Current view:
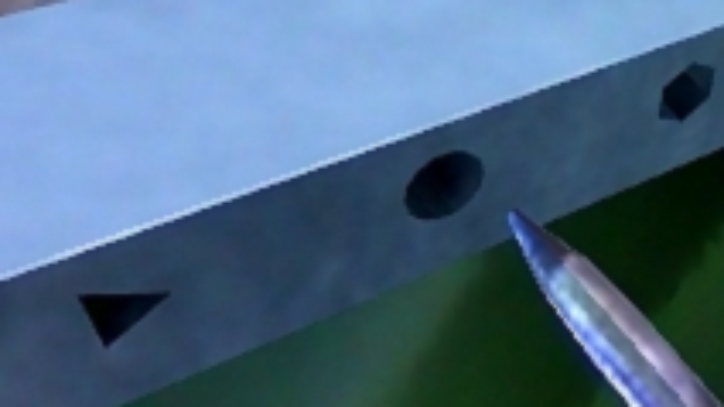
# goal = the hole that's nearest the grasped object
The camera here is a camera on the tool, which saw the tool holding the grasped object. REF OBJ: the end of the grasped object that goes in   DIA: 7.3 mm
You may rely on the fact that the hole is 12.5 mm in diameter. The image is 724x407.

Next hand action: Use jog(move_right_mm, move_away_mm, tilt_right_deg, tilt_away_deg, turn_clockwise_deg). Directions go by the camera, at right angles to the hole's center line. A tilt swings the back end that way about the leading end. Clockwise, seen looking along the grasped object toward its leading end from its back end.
jog(-4.7, 1.7, 0, 1, 0)
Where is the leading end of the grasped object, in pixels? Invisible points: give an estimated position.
(513, 215)
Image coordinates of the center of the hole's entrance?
(444, 186)
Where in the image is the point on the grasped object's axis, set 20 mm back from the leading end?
(599, 315)
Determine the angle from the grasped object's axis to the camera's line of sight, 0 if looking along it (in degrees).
55
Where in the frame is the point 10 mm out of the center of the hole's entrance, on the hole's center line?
(484, 234)
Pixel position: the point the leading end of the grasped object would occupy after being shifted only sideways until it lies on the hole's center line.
(490, 241)
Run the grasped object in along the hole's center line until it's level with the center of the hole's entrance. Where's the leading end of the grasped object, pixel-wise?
(467, 160)
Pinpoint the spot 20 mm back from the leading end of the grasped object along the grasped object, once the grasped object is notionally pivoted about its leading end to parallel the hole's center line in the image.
(599, 317)
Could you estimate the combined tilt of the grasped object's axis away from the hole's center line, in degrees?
1
